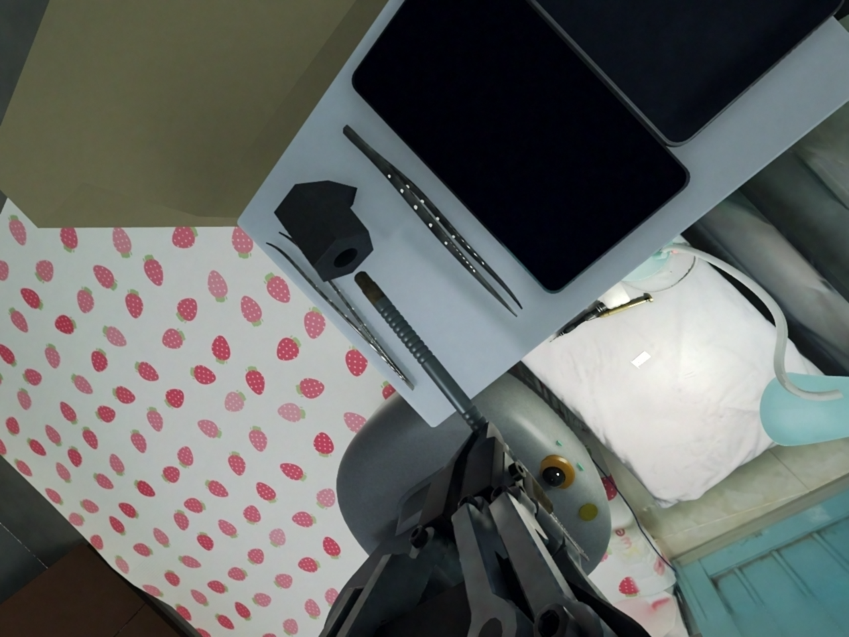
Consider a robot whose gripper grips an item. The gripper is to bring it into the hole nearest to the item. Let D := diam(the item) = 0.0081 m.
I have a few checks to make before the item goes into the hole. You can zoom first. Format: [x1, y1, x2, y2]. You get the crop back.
[310, 220, 410, 320]
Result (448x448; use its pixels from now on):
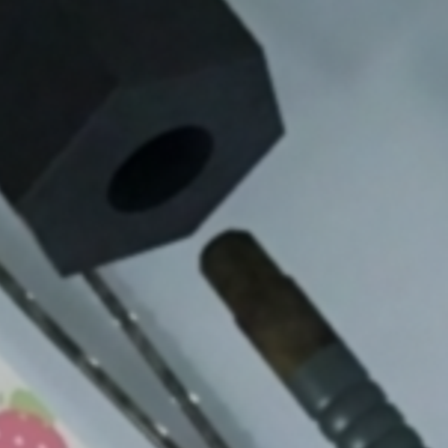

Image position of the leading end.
(219, 244)

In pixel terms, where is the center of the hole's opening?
(161, 170)

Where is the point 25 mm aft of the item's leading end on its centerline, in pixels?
(354, 414)

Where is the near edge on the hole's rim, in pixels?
(141, 144)

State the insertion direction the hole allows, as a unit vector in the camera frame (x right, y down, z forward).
[-0.60, -0.77, 0.23]

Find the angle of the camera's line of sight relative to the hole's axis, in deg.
62°

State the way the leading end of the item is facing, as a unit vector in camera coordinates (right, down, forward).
[-0.63, -0.76, 0.16]

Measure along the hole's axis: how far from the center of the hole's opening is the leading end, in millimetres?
7.4 mm

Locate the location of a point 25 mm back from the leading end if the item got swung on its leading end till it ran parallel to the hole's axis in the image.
(347, 415)

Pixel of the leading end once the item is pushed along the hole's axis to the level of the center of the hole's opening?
(182, 196)

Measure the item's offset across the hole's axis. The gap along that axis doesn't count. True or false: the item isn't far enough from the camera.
False

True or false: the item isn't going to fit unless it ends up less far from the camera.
True

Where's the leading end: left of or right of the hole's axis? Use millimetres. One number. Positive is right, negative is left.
+0.2

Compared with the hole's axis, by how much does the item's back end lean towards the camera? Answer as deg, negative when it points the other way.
-4

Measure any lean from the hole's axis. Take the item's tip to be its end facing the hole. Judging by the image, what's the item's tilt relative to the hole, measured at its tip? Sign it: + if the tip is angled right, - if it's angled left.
-2°
